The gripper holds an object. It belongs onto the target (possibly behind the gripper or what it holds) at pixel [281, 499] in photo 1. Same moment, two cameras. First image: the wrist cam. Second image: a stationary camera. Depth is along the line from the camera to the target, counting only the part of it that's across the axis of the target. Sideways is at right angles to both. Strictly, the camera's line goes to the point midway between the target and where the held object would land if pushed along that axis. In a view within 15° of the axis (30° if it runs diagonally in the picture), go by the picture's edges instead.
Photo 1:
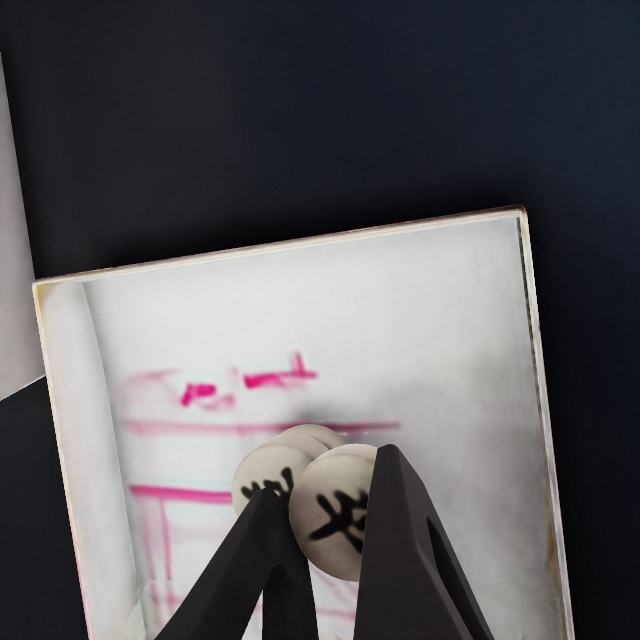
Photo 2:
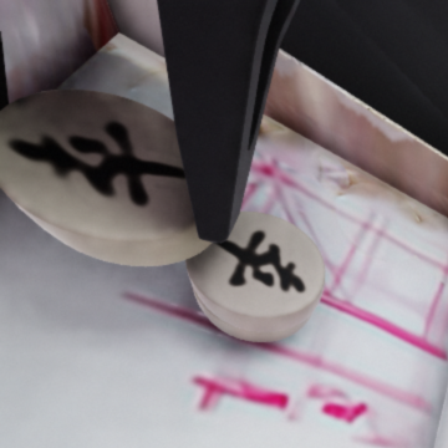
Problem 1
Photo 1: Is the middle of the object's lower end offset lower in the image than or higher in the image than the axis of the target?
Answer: higher
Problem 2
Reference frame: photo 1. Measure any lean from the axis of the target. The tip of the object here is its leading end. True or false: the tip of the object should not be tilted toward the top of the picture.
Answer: False
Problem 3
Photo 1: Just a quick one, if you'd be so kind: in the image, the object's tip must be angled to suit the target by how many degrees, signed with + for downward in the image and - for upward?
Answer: -3°
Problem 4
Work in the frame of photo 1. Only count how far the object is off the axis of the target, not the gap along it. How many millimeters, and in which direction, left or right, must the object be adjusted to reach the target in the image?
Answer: 20 mm, left
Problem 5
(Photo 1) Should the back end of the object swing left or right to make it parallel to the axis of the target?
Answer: right
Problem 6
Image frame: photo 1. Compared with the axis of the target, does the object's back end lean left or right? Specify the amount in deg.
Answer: 2 degrees left
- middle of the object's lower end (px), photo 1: x=361, y=502
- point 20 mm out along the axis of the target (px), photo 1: x=247, y=535
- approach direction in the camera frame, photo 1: [0.29, -0.10, 0.95]
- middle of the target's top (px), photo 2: x=261, y=261
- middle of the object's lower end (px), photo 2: x=137, y=201
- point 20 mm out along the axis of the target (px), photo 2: x=255, y=203
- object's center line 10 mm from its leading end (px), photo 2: x=113, y=164
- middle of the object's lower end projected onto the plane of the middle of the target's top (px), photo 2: x=145, y=217
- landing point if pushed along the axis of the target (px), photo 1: x=366, y=495
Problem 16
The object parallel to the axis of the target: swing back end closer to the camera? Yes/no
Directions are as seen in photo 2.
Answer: no
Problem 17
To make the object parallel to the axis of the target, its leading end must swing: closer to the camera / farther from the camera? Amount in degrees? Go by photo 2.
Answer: 3 degrees closer
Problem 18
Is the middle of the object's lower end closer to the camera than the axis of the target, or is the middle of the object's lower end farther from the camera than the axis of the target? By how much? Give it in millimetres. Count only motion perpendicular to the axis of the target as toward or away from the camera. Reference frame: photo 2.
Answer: 12 mm farther
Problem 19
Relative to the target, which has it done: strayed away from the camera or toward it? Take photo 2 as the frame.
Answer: away
